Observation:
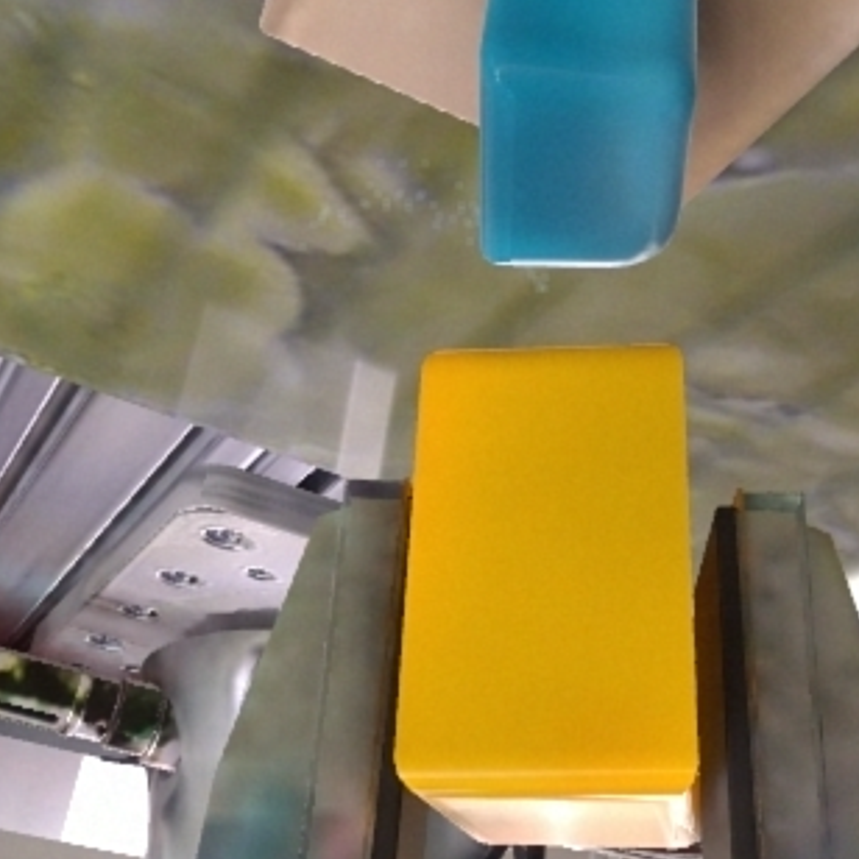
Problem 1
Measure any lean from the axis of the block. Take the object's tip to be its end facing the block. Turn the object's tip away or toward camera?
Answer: away

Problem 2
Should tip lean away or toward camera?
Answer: away

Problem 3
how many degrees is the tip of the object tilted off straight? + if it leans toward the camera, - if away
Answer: +6°

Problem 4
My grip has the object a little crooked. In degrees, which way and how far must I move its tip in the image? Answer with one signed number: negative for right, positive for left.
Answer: -4°

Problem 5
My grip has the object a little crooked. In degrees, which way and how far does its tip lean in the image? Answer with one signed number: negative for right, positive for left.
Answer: 4°

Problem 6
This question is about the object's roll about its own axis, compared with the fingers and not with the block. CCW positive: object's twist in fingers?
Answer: +6°

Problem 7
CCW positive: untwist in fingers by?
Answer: -6°

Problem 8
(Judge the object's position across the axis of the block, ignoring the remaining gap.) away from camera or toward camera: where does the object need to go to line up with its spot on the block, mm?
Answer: away from camera, 2 mm

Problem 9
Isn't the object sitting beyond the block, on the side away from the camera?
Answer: No
